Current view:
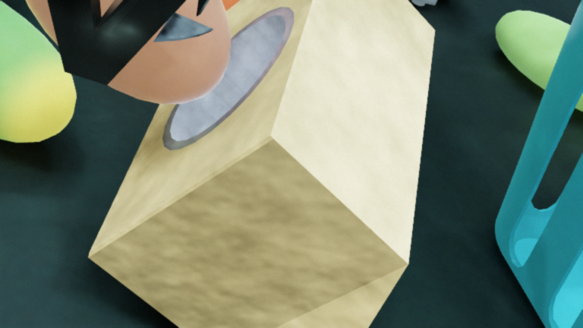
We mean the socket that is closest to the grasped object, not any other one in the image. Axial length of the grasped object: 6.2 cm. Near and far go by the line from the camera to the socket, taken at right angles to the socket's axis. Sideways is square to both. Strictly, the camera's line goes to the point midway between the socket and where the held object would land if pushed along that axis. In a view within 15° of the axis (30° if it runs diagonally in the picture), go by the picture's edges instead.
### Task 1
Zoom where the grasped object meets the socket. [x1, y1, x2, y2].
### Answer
[130, 0, 390, 260]
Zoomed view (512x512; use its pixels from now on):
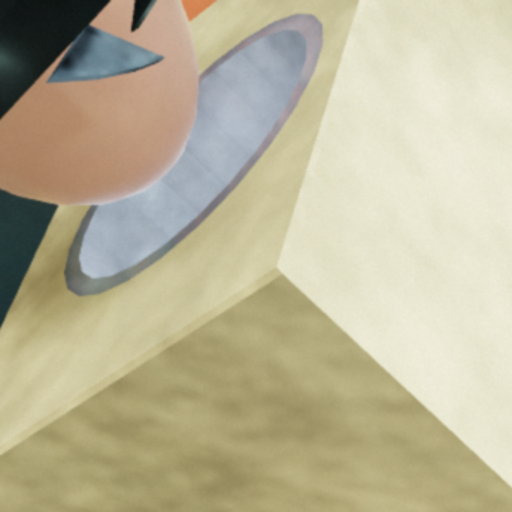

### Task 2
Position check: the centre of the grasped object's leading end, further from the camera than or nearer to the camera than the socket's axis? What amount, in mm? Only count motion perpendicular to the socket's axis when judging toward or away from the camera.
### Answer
nearer, 6.8 mm

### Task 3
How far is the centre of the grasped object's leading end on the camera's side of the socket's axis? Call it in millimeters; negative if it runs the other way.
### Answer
6.8

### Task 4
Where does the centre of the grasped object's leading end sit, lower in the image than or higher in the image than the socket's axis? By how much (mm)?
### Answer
lower, 4.3 mm

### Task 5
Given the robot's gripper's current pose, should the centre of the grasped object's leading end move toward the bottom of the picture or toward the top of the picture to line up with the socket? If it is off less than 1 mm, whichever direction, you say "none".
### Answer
up

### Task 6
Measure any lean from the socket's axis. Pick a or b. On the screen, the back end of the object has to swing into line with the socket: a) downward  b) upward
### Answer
a

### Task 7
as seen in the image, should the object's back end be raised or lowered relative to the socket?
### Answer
it should be lowered.

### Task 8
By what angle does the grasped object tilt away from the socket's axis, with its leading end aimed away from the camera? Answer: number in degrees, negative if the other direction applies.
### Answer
1

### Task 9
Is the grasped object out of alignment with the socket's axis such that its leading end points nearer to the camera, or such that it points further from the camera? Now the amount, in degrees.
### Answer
further, 1°

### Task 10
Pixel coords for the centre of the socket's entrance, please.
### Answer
[190, 151]

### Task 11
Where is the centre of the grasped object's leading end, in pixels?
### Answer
[163, 171]

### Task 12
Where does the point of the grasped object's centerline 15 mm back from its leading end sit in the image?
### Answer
[81, 86]

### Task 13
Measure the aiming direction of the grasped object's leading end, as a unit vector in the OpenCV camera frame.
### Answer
[0.63, 0.66, 0.40]

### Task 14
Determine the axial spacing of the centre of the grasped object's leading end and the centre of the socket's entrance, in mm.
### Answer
2.8 mm

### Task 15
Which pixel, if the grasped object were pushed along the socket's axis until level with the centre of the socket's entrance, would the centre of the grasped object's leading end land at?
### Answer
[178, 185]

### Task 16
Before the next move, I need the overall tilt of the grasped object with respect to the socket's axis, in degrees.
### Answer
3°
